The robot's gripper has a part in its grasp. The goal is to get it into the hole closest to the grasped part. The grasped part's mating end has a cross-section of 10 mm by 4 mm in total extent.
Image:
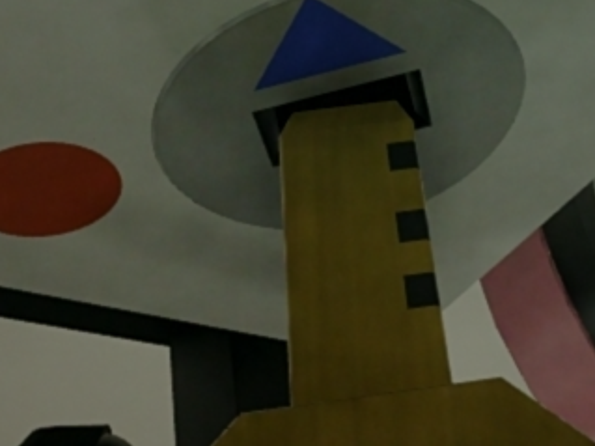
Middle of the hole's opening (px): (344, 119)
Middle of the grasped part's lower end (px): (344, 112)
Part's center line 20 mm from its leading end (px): (368, 352)
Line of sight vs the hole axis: 52 degrees
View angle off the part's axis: 50 degrees
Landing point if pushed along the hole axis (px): (342, 98)

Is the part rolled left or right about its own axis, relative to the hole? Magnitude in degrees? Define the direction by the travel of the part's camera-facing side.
Right, 6 degrees

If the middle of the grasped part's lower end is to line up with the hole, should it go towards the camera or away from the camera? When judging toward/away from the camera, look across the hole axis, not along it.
Away

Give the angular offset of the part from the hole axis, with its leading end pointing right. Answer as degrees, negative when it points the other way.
5

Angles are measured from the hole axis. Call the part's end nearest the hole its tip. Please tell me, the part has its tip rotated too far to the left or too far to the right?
Too far to the right.
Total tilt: 5 degrees
